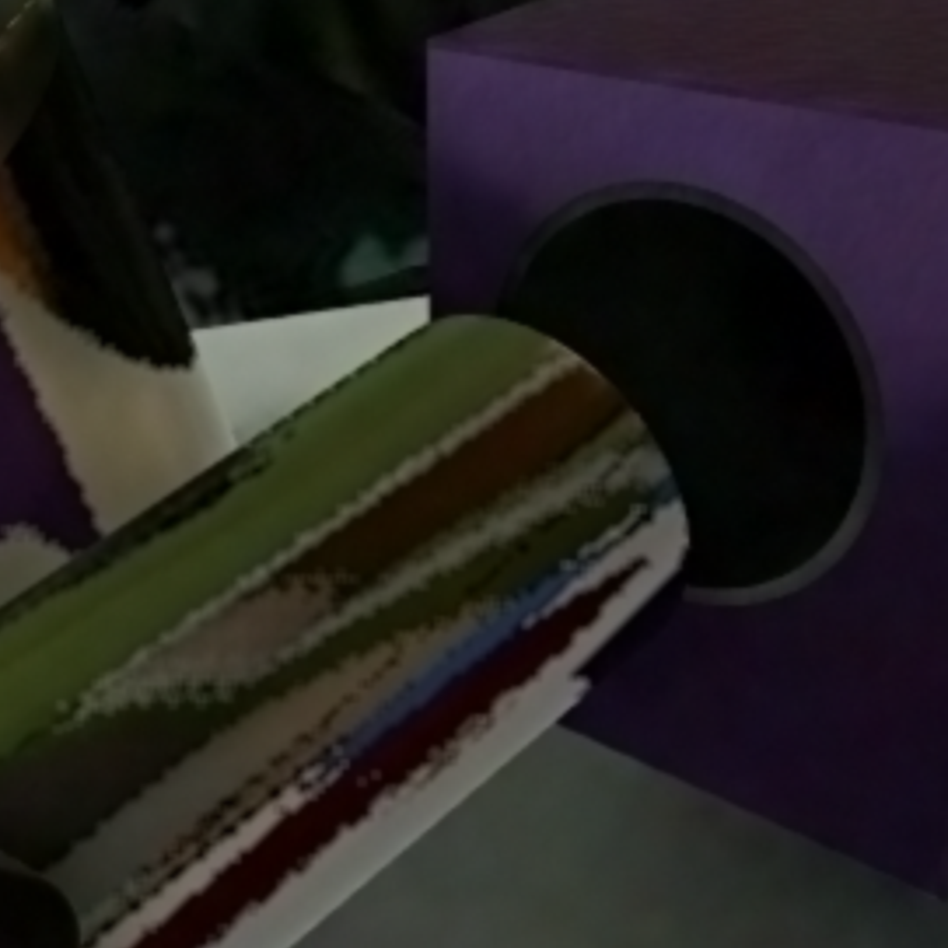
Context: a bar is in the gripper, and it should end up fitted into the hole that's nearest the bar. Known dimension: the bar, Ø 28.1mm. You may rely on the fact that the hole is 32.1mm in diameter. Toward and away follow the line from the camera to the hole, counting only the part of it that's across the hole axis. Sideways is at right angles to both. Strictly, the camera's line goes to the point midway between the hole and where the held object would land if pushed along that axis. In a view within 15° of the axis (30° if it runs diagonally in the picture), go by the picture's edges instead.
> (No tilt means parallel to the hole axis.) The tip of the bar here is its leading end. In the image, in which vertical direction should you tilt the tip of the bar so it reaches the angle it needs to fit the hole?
Down

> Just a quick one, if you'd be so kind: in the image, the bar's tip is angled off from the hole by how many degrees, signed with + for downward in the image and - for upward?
-5.7°

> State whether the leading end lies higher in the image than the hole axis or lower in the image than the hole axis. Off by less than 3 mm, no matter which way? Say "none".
none

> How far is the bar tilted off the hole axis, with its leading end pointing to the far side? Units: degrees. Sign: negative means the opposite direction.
-5.4

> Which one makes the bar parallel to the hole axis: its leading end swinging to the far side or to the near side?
Far side
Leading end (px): x=525, y=487
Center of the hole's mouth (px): x=671, y=400
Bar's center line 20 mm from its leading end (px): x=339, y=626
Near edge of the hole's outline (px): x=829, y=309
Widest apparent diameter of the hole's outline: 414 px
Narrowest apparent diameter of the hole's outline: 332 px
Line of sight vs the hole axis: 40.3 deg
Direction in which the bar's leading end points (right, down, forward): [0.75, -0.50, 0.45]
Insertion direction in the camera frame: [0.76, -0.38, 0.52]

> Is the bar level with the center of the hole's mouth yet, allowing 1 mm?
No
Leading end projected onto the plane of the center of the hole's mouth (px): x=669, y=404
